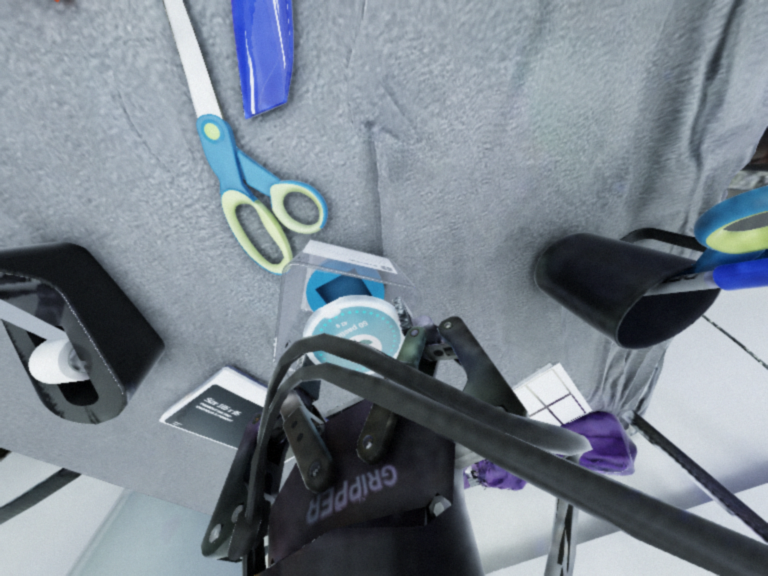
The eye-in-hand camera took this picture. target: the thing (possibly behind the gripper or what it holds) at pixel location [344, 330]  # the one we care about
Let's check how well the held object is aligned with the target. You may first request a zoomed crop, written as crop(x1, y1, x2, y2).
crop(170, 190, 470, 490)
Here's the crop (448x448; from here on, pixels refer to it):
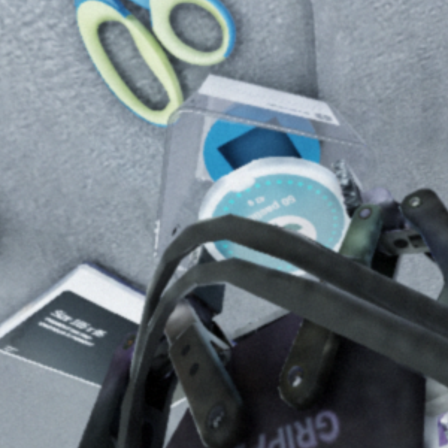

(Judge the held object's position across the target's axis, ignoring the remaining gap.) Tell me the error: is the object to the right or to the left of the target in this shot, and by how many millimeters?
To the right, 9 millimeters

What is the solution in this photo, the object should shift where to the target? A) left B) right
A

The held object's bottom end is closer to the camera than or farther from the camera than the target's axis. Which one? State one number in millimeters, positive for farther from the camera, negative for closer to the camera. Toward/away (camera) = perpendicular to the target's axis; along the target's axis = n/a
+1

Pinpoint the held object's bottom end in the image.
[278, 221]

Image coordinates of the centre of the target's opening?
[260, 210]

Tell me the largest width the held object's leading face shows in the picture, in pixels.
155 px

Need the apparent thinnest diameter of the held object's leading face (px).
116 px

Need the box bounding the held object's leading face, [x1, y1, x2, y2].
[199, 156, 353, 273]

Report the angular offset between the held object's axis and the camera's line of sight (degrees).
42°

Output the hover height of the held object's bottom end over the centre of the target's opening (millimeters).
8 mm

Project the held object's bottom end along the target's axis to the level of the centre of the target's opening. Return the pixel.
[278, 211]
